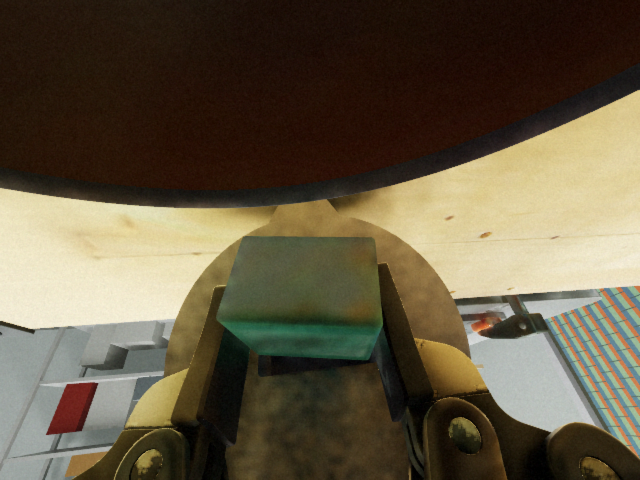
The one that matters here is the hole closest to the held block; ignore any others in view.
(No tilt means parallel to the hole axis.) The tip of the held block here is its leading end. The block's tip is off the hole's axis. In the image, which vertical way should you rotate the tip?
Up

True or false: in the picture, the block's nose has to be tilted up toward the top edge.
True

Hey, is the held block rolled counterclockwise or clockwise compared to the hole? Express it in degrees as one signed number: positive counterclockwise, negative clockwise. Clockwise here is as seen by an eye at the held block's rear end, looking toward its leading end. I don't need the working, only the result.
-9.5

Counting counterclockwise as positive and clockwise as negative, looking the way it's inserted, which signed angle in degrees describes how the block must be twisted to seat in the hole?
9.5°

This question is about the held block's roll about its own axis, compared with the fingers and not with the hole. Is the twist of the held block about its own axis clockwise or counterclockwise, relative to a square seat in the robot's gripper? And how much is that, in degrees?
Clockwise, 8.7 degrees

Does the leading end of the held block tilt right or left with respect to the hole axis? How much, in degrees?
Right, 0.7 degrees

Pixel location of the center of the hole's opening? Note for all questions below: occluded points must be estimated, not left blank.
[314, 327]

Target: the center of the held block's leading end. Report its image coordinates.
[314, 321]

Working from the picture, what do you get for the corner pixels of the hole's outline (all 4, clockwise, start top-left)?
[259, 297], [361, 285], [378, 362], [257, 377]

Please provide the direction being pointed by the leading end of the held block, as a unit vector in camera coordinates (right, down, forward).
[0.06, 0.61, 0.79]

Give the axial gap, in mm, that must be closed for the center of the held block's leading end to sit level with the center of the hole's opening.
Hard to tell when looking along the axis: roughly 1 to 13 mm. A look from the side would settle it.

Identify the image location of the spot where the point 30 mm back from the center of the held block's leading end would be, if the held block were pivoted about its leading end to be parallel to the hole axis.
[307, 292]

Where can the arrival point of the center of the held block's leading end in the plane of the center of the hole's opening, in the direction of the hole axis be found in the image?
[315, 324]

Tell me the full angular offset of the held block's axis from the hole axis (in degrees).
4.2 degrees
